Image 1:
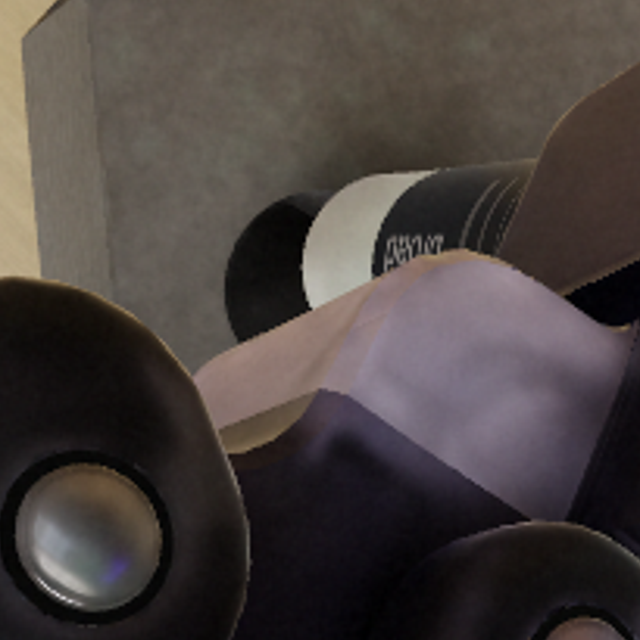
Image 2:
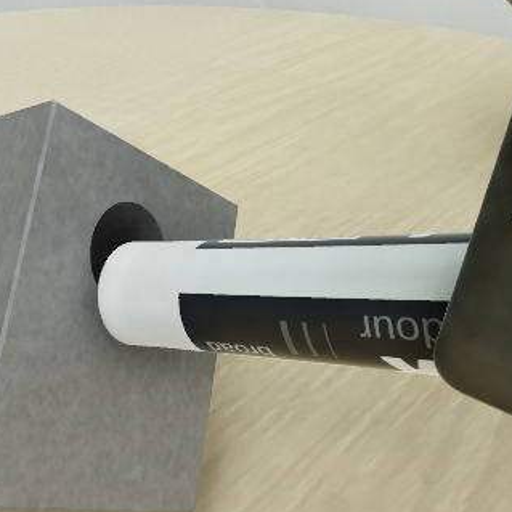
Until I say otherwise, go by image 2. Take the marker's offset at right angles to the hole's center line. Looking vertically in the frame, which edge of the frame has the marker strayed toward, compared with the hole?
The bottom edge
